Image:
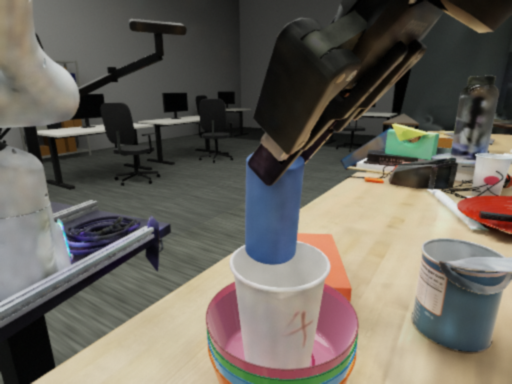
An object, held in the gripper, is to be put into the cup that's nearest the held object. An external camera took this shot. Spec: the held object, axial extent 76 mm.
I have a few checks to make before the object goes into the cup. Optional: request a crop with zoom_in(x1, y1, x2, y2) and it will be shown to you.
zoom_in(170, 120, 380, 330)
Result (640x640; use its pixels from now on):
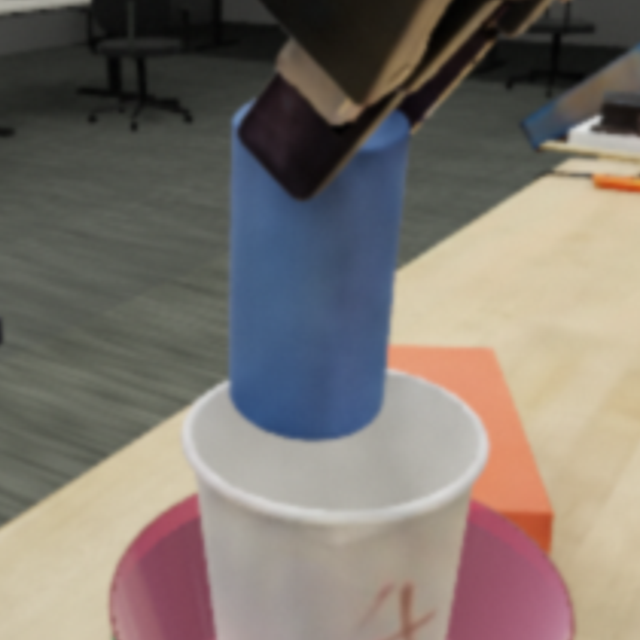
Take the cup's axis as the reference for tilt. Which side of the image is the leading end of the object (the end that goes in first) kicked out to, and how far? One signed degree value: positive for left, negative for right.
3°
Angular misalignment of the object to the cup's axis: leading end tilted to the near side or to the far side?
far side
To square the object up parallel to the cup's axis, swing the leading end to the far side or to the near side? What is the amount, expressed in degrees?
near side, 11°
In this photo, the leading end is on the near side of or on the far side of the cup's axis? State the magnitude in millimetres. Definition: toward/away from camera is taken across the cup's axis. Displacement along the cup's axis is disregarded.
far side, 5.6 mm
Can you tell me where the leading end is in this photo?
[306, 392]
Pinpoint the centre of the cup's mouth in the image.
[333, 427]
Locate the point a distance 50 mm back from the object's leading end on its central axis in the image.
[319, 219]
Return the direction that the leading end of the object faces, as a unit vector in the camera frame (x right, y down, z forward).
[-0.04, 0.89, 0.46]
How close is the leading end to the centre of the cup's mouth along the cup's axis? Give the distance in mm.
6.8 mm
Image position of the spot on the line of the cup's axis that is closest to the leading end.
[333, 402]
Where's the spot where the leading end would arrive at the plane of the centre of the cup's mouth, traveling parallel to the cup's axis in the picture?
[306, 416]
